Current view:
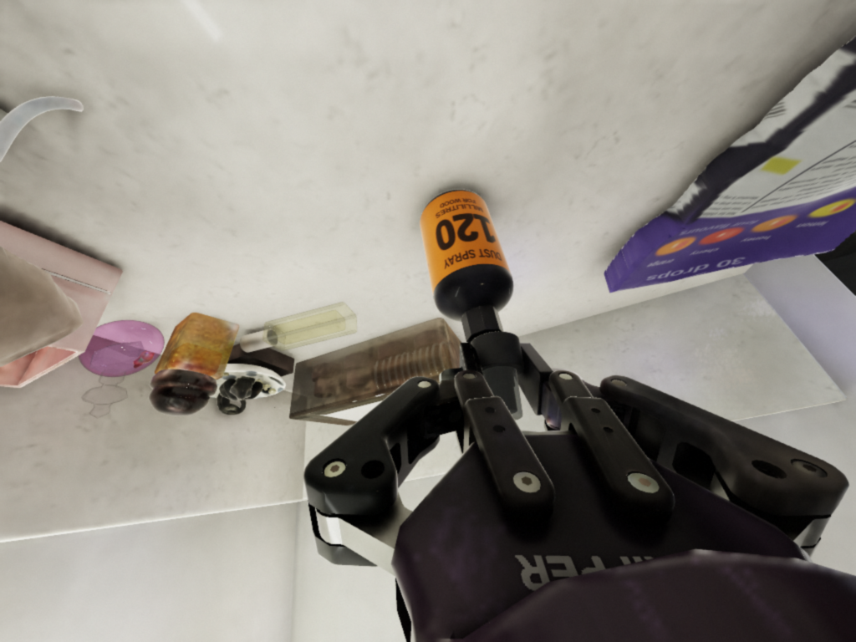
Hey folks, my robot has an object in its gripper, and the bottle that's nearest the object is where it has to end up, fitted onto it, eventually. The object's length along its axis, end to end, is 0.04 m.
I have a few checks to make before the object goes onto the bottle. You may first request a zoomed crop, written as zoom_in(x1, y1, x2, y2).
zoom_in(430, 300, 540, 410)
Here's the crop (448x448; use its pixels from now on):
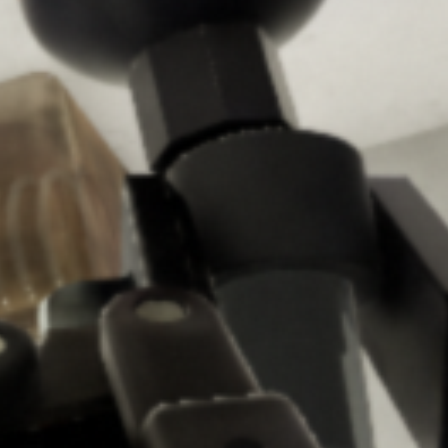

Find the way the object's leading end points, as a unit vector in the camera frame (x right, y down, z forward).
[-0.02, -0.87, 0.50]

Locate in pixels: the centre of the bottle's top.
[225, 153]

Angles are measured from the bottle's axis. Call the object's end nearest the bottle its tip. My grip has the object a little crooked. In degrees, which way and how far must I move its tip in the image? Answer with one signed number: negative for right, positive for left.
7°

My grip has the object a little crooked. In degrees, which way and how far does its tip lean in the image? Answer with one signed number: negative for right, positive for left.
-7°

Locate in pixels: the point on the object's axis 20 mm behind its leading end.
[283, 317]

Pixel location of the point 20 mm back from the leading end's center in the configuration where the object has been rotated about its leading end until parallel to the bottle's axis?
[303, 316]

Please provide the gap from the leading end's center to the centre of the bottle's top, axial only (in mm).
3

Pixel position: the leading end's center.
[262, 171]

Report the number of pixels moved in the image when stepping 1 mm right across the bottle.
7.6

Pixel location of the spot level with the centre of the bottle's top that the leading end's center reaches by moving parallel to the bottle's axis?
[256, 151]
